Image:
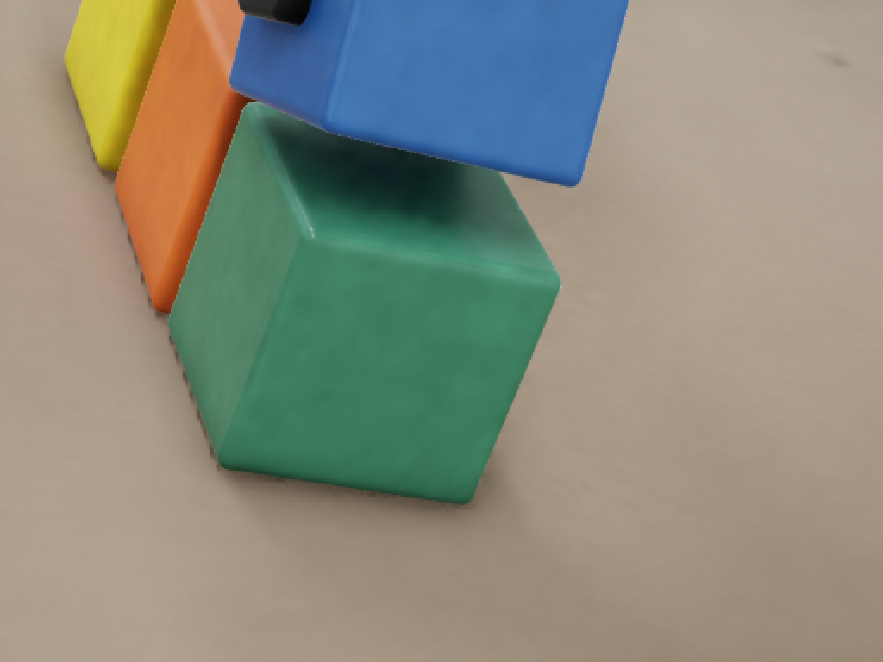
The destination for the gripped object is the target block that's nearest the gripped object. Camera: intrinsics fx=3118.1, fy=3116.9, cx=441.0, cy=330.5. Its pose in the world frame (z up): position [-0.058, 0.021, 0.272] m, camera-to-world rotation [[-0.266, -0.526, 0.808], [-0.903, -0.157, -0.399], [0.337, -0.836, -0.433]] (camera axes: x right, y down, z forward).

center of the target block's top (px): (403, 186)
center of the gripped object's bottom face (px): (399, 139)
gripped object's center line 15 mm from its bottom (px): (420, 56)
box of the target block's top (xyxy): [244, 95, 568, 280]
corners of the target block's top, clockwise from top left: (244, 95), (489, 145), (568, 280), (308, 232)
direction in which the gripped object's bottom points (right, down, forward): [-0.25, 0.96, 0.12]
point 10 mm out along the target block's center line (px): (422, 138)
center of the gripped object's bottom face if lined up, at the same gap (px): (422, 136)
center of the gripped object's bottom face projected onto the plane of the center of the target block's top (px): (380, 188)
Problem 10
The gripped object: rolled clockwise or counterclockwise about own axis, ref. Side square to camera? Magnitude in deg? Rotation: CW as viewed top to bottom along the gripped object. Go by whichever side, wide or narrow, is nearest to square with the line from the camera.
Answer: 24° counterclockwise
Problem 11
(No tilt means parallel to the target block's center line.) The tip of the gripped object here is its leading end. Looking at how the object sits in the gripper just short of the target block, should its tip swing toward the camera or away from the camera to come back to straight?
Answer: Its tip should swing 19° away from the camera.
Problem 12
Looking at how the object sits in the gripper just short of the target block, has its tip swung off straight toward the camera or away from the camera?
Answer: Its tip has swung 19° toward the camera.
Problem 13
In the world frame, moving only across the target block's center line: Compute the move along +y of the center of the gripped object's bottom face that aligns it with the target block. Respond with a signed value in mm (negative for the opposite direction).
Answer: -5.4
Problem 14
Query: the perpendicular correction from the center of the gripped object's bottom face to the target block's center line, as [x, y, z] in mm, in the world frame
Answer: [2.9, -5.4, 0.0]
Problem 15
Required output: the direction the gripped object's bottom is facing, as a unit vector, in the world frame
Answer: [-0.34, 0.03, -0.94]
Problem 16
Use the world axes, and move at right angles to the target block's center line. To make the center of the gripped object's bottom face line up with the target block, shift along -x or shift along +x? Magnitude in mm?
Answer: 2.9 mm +x
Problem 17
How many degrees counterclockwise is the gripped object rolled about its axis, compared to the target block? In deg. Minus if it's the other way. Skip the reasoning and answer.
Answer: 2
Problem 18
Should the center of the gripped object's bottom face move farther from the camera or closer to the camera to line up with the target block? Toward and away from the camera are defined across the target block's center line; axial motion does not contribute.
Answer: farther
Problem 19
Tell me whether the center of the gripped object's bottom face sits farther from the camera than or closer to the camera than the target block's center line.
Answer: closer
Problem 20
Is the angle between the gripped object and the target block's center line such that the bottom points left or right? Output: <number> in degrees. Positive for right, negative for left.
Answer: 7
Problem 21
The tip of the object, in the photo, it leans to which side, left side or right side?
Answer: right
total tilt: 20°
